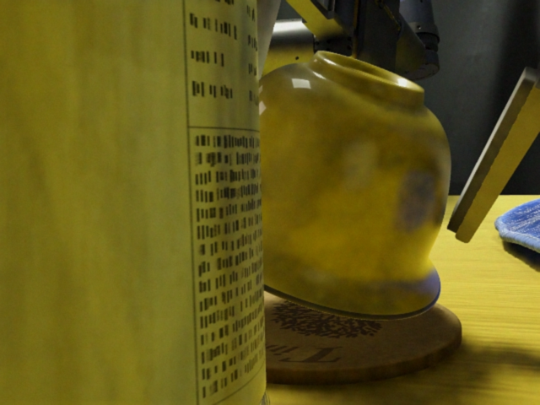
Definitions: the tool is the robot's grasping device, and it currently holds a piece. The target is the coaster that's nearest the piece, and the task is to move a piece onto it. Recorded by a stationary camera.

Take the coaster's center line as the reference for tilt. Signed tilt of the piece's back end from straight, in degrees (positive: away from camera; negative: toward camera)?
-17°

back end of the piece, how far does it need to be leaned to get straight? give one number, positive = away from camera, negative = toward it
+17°

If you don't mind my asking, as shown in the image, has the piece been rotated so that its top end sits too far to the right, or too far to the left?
Its top end sits 21° too far to the right.

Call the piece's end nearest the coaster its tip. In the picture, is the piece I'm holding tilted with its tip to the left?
Yes

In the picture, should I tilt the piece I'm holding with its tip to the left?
No

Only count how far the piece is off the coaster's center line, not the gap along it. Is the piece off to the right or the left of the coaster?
It's off to the left.

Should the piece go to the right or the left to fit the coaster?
It should go to the right.

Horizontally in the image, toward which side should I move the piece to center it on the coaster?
The right.
